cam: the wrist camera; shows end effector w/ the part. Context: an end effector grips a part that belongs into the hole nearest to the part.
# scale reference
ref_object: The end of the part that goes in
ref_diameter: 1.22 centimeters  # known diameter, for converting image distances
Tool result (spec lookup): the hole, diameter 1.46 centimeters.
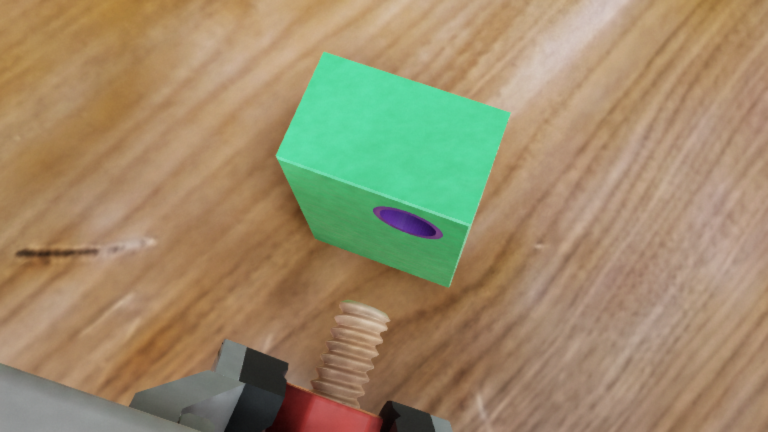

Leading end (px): [366, 307]
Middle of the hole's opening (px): [407, 223]
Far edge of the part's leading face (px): [365, 310]
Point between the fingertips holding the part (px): [324, 403]
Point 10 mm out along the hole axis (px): [393, 260]
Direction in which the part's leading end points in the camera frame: [0.34, -0.91, 0.25]
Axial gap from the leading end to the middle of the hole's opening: 23.2 mm
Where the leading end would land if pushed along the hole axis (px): [402, 216]

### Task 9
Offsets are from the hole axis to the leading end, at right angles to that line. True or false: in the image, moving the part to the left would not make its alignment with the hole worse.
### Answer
False

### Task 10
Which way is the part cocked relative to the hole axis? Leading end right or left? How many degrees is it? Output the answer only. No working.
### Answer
Left, 1.4°

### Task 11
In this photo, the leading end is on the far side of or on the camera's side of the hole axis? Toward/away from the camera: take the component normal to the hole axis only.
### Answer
Camera's side

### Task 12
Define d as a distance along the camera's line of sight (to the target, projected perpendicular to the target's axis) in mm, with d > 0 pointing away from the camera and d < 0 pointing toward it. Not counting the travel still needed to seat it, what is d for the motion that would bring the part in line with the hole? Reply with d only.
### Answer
3.7
